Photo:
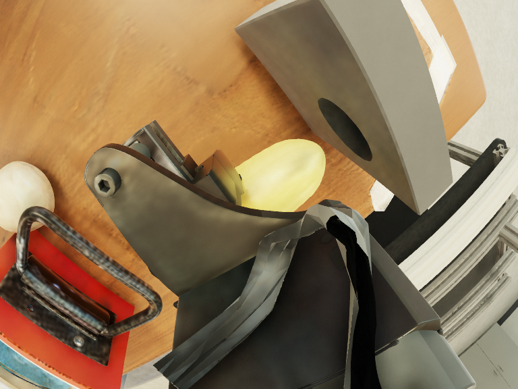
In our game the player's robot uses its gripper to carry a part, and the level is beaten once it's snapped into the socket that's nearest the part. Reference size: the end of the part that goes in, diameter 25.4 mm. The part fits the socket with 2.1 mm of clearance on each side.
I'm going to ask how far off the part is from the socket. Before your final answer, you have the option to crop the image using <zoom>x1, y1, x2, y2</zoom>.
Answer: <zoom>220, 50, 450, 280</zoom>
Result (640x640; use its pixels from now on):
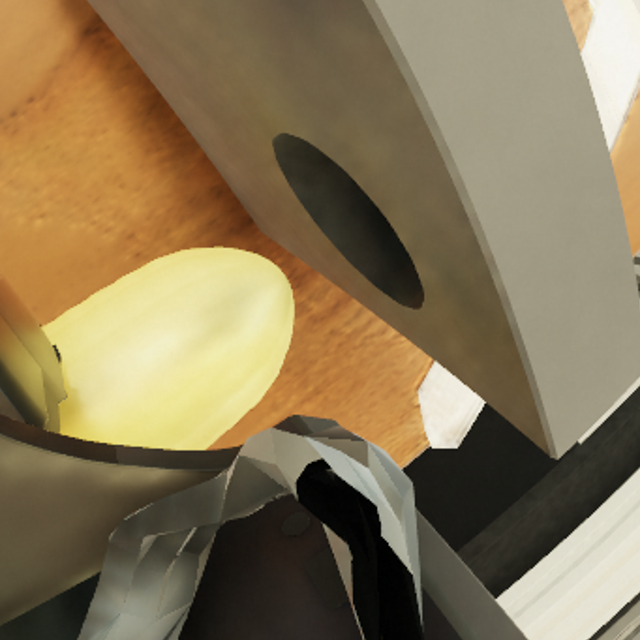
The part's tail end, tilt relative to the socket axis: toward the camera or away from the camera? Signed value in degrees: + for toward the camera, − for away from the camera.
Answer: 2.5
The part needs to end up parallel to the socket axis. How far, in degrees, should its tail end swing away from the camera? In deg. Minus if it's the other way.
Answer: 2.5
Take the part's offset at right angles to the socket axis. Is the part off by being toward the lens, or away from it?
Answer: Away from the lens, 14.9 mm.
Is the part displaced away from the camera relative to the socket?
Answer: Yes
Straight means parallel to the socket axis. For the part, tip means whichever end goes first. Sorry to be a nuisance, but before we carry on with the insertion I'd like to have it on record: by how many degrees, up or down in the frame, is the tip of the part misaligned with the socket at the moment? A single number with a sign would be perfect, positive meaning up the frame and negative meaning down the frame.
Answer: -3.4°
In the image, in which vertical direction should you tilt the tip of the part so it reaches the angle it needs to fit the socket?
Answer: Up
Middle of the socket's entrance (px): (347, 222)
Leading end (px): (282, 274)
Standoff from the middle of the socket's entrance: 9.1 mm
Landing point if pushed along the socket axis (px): (326, 236)
